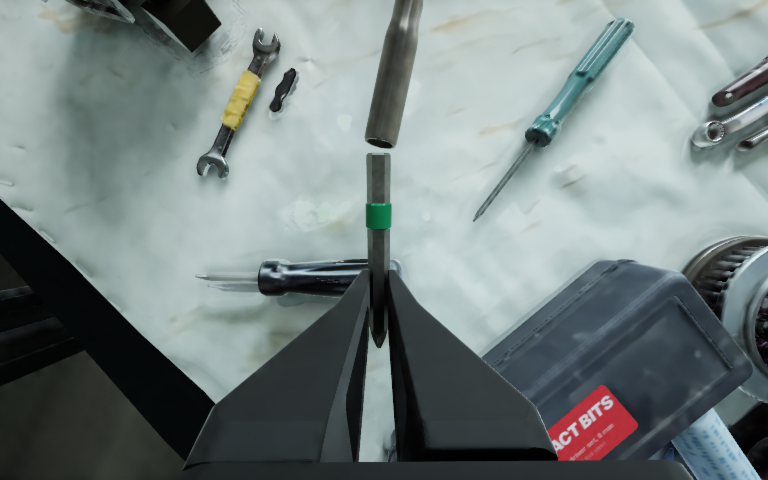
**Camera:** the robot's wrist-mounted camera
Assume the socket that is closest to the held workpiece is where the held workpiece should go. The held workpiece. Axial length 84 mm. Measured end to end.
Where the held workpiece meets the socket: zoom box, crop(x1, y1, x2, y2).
crop(310, 120, 430, 240)
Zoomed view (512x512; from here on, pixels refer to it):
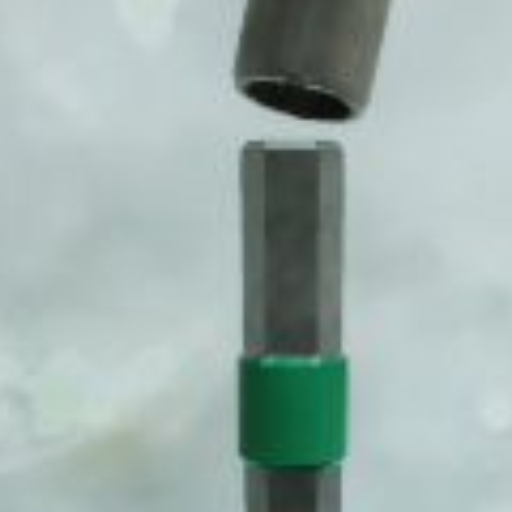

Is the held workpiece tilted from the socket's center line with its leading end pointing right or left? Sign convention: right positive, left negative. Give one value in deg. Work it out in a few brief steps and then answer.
Leading end at (292,141)
30 mm back along its center line: (293,474)
If it were straight, that would be at (222,475)
The difference has a component of 70.3 px right
At about 10.88 px/mm, that's 70.3 / 10.88 = 6.5 mm
Its tail end leans asin(6.5 / 30) = 13° that way, so its leading end points left
Answer: -13

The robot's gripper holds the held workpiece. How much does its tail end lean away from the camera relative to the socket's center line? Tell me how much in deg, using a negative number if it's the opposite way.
+10

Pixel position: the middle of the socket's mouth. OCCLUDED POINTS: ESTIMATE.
(298,101)

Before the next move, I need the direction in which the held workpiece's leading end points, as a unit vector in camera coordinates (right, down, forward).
[0.00, -0.97, -0.25]

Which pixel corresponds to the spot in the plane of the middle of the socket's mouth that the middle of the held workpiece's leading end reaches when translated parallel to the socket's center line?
(300,101)

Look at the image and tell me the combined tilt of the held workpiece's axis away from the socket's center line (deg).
16
